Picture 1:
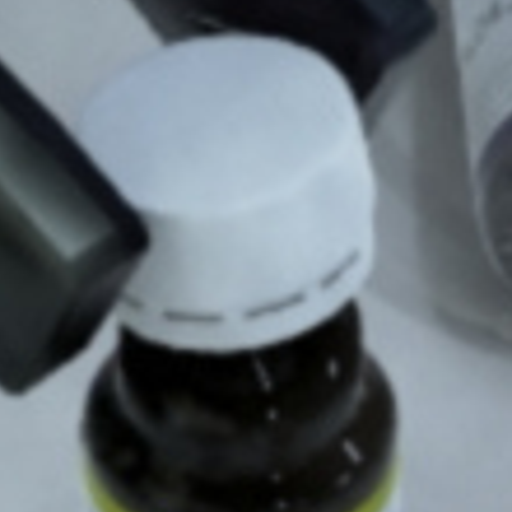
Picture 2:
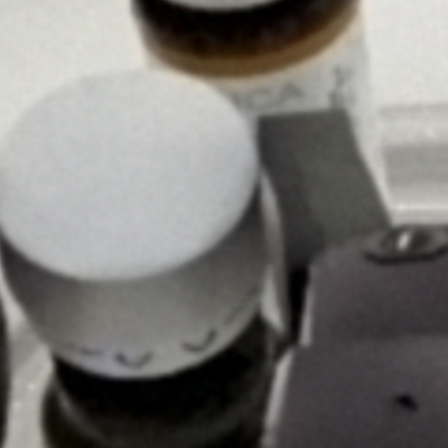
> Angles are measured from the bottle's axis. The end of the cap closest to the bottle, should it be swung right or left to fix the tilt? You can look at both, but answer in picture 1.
It should be swung left.

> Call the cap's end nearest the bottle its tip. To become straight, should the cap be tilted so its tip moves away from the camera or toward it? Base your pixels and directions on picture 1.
It should be tilted so its tip moves away from the camera.
